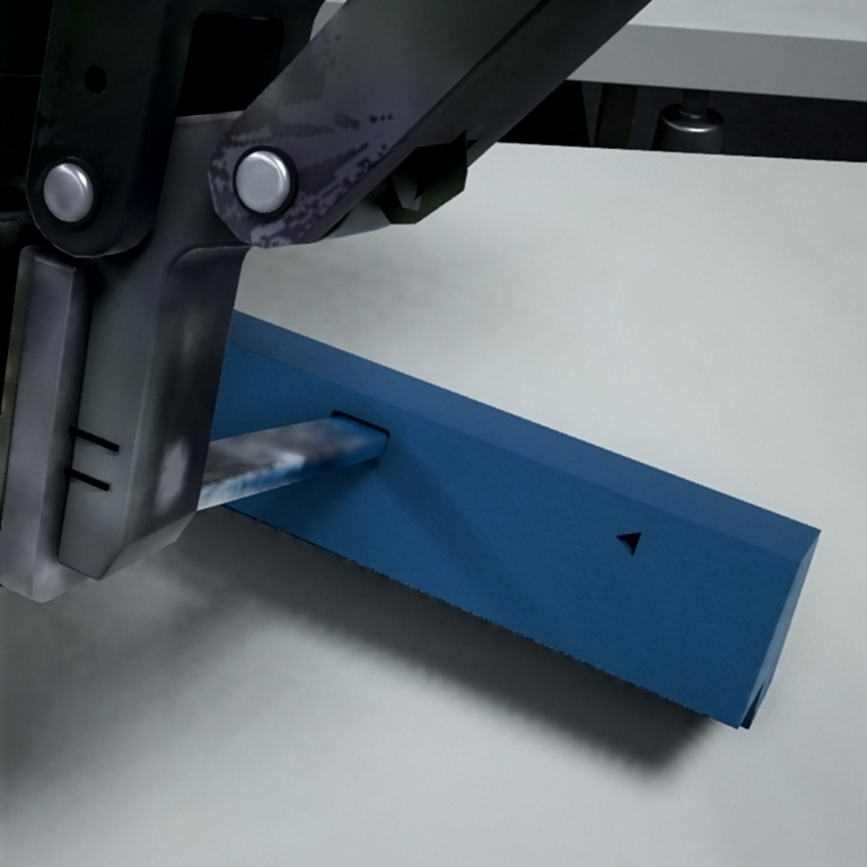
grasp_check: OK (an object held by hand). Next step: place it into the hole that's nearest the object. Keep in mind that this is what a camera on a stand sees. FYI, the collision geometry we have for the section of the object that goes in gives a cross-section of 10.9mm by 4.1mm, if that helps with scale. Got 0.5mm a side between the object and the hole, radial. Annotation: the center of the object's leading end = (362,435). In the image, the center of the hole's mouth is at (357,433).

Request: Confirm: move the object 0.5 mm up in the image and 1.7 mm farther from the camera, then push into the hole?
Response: Yes. It's already straight, so go ahead.
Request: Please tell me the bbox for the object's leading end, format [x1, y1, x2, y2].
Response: [334, 414, 391, 456]
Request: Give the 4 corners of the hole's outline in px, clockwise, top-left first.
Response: (332,408), (391,431), (383,458), (324,434)
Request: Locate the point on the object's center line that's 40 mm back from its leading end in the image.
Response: (240,468)
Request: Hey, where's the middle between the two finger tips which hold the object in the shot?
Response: (16,537)
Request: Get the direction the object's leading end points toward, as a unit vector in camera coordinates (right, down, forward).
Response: [0.39, -0.12, 0.91]
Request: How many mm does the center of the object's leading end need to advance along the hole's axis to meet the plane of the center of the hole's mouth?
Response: 1.7 mm
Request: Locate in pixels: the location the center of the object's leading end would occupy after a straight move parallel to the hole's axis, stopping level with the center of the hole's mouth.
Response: (366,434)
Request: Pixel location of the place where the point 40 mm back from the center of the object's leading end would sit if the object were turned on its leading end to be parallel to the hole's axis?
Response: (241,464)
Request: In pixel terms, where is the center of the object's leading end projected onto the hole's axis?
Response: (353,434)
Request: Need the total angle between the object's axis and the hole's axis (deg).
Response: 1°
